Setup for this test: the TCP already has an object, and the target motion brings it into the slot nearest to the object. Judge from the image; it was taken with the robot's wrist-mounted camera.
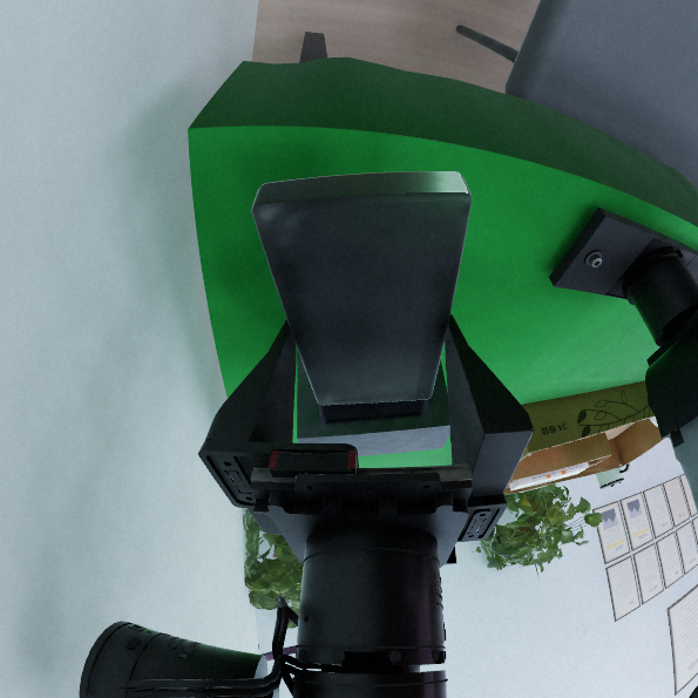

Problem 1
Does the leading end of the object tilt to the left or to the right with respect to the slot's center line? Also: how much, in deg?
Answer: 1° right
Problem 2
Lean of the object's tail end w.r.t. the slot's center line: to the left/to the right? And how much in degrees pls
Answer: 1° left
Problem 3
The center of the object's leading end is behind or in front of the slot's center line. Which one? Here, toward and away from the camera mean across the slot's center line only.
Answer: Behind
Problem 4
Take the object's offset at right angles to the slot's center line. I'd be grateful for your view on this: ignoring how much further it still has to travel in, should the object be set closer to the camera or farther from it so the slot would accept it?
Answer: closer
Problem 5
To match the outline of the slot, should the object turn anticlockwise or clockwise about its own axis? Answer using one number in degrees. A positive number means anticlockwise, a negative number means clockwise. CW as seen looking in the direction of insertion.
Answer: 2
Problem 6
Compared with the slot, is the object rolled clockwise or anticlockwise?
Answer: Clockwise
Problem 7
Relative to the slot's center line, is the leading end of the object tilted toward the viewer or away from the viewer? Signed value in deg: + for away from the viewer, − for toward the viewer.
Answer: 0
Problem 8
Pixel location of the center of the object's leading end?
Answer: (374, 392)
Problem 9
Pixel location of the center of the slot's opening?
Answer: (374, 407)
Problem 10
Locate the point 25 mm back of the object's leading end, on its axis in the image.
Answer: (373, 374)
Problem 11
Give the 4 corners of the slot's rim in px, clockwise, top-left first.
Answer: (319, 399), (426, 390), (430, 414), (319, 423)
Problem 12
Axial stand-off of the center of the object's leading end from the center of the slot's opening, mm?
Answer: 18.0 mm
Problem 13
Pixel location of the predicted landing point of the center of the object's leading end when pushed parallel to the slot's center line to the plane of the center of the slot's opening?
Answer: (374, 403)
